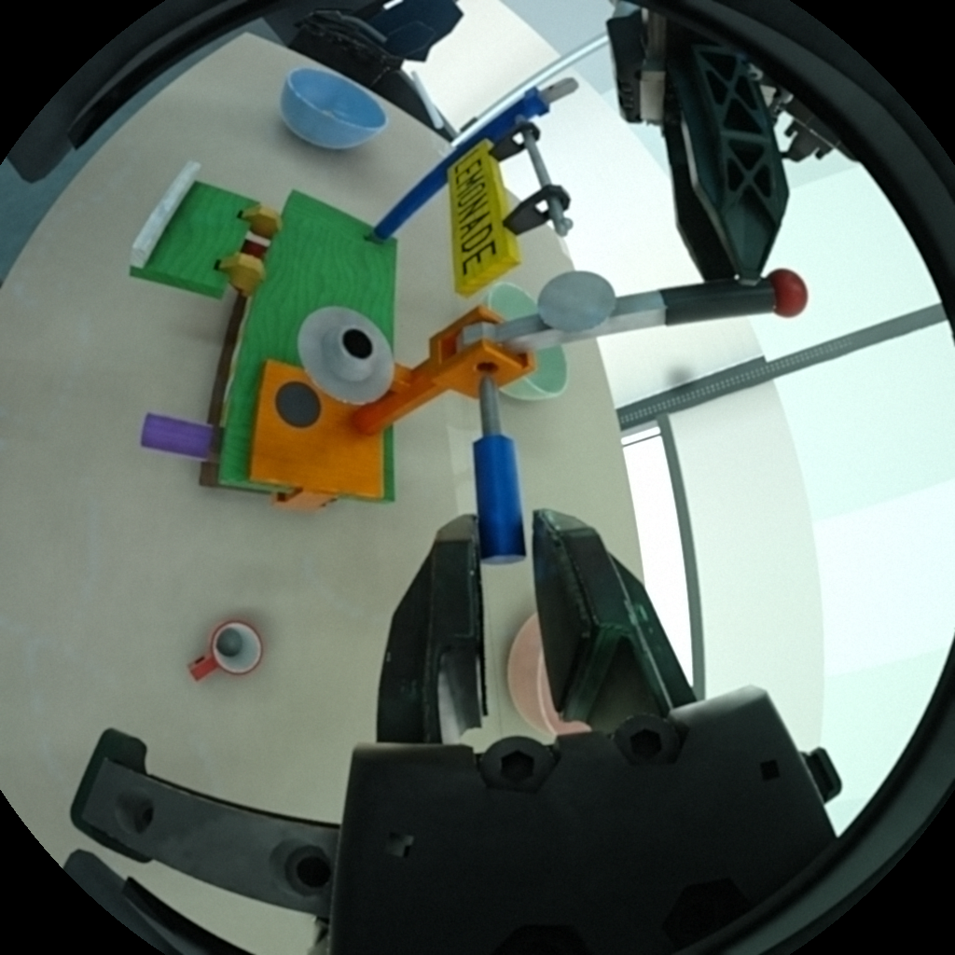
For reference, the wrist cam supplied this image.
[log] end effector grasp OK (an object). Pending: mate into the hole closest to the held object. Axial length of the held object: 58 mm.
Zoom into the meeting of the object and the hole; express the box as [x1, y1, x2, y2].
[410, 320, 570, 480]
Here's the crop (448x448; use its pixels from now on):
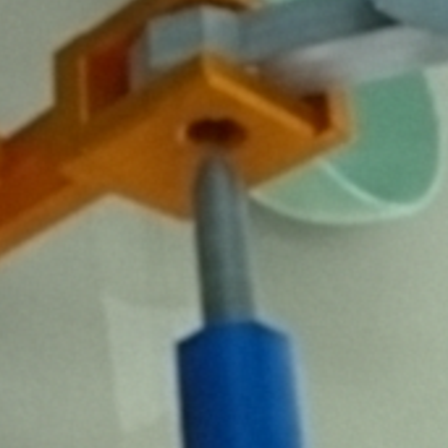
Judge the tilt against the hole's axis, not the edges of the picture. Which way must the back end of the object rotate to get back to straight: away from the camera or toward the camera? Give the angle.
Away from the camera, 9°
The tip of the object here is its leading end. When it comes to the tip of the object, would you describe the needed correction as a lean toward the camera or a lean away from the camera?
Toward
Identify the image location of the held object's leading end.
[214, 162]
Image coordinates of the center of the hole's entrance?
[212, 134]
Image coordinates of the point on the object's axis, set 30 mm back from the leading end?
[236, 396]
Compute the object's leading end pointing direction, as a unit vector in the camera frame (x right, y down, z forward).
[-0.06, -0.91, 0.40]
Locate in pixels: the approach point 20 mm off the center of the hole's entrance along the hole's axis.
[227, 292]
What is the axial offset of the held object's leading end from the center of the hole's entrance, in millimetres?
3.7 mm
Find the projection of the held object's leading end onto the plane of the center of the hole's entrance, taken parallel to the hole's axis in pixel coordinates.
[211, 135]
